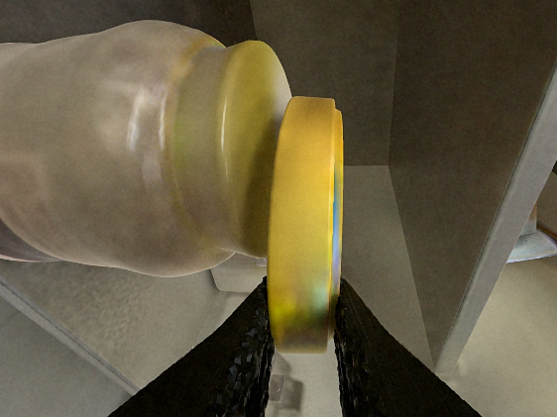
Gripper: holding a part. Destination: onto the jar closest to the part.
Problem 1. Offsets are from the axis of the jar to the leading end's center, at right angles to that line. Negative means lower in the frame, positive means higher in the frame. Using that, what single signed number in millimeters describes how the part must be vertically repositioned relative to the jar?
+34.4 mm
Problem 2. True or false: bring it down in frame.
False
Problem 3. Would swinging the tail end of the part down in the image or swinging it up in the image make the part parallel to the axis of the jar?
Up
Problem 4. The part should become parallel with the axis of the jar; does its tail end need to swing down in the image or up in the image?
Up
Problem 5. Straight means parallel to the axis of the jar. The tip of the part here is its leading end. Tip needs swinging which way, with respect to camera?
Away from the camera.
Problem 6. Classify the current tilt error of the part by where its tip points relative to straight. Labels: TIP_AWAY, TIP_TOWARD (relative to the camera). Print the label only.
TIP_TOWARD
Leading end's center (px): [294, 215]
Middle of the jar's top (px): [278, 150]
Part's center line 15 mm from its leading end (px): [323, 216]
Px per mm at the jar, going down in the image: 1.9
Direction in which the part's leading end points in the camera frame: [-0.99, -0.03, 0.10]
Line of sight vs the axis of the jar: 72 deg
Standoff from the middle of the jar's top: 9.2 mm
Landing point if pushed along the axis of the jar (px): [277, 214]
